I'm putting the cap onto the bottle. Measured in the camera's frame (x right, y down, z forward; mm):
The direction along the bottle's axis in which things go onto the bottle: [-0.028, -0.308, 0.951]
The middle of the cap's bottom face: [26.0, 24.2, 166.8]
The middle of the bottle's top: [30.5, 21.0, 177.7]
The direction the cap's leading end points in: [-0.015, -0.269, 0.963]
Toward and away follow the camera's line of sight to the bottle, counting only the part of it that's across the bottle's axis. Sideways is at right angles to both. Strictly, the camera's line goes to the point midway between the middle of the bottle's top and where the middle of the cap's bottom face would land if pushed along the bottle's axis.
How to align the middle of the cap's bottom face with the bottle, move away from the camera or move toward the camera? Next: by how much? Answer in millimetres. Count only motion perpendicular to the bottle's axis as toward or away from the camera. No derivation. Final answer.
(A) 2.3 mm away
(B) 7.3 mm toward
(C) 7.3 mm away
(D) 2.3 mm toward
A
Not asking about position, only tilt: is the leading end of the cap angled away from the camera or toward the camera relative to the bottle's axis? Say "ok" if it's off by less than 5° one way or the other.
ok
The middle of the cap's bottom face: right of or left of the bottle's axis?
Left
